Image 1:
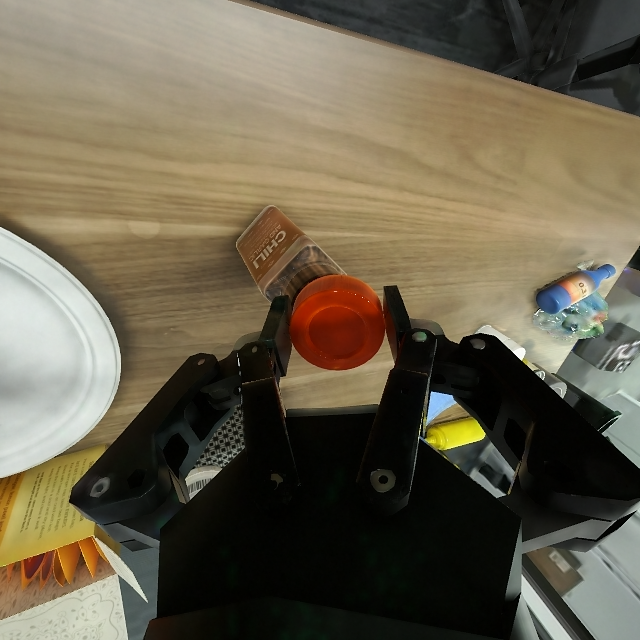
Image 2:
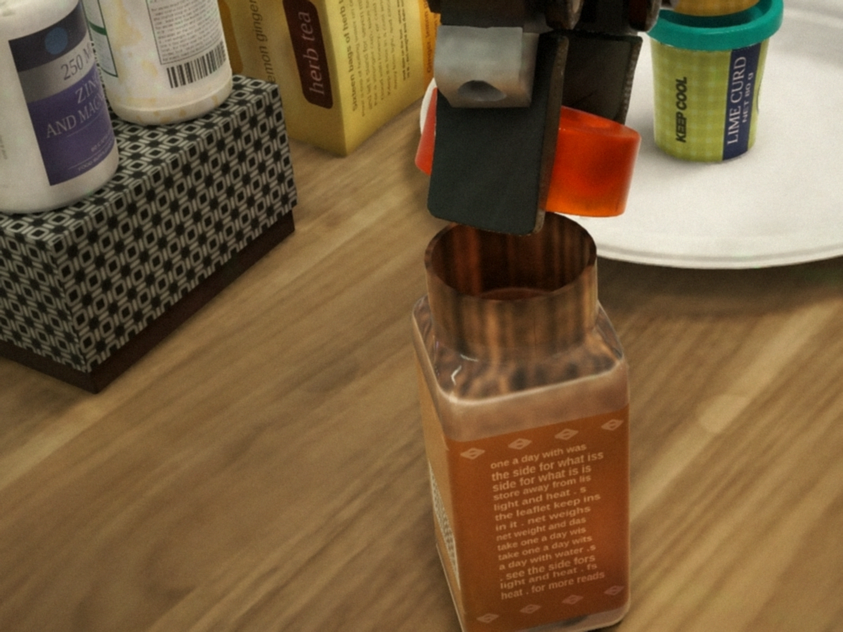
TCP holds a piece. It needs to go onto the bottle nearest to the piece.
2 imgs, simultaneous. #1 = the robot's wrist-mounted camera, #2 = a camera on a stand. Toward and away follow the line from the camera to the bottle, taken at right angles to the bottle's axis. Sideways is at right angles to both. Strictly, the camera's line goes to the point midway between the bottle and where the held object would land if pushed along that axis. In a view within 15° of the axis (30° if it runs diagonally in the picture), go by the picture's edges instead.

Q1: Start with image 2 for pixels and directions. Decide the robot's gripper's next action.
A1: Tilt the piece's rear end 17° left and 22° toward the camera, pivoting on its leading end. Shift the piece 3 mm left and 2 mm away from the camera. Then slide it straight on.
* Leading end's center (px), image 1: [337, 316]
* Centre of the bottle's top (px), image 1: [322, 304]
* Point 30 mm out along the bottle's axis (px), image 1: [347, 335]
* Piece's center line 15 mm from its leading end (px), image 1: [336, 332]
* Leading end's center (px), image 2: [519, 186]
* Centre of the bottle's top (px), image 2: [509, 253]
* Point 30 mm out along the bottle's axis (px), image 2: [502, 130]
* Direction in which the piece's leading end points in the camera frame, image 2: [-0.22, 0.94, 0.27]
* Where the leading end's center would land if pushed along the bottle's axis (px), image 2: [522, 257]
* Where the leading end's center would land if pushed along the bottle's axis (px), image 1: [323, 299]
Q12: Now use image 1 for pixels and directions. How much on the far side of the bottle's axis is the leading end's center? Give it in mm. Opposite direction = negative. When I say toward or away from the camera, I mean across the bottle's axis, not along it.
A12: -3
